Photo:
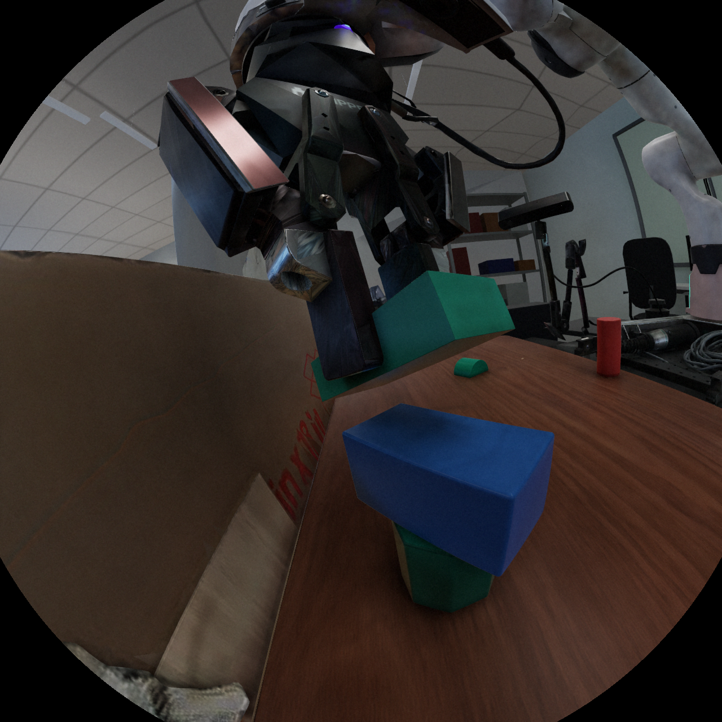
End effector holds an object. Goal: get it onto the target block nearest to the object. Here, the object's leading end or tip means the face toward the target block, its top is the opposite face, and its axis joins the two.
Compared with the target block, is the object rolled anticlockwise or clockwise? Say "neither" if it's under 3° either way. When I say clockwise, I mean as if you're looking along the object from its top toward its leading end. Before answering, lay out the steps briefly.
Across its leading end, its midline runs from (367, 381) to (436, 363)
Matched to the target block, that would run from (368, 381) to (436, 363)
So it's rolled about 0°
=> neither

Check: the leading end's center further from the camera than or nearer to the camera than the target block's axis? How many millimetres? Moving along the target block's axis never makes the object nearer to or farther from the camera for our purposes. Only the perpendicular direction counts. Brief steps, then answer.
Leading end at (405, 371), target block at (439, 434)
Gap along the axis ≈ 17.9 mm
Pushed straight on, it lands at (413, 426)
Its miss has a component of 11.6 px further from the camera
Scale that way ≈ 1.54 px/mm
Offset = 11.6 / 1.54 = 7.5 mm
=> 7.5 mm further

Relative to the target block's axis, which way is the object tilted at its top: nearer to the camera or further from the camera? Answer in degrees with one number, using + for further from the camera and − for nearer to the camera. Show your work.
If it were straight, the object would be seen about 75° from end-on
It's seen about 94° from end-on
Its top leans 94 - 75 = 19° further from the camera, so its leading end points nearer to the camera
=> 19

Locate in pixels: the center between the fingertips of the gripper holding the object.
(399, 364)

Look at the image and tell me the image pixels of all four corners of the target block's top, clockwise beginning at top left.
(339, 431), (401, 401), (556, 431), (513, 499)

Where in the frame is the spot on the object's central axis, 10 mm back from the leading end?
(395, 339)

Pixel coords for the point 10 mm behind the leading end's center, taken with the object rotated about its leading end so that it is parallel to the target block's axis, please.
(400, 337)
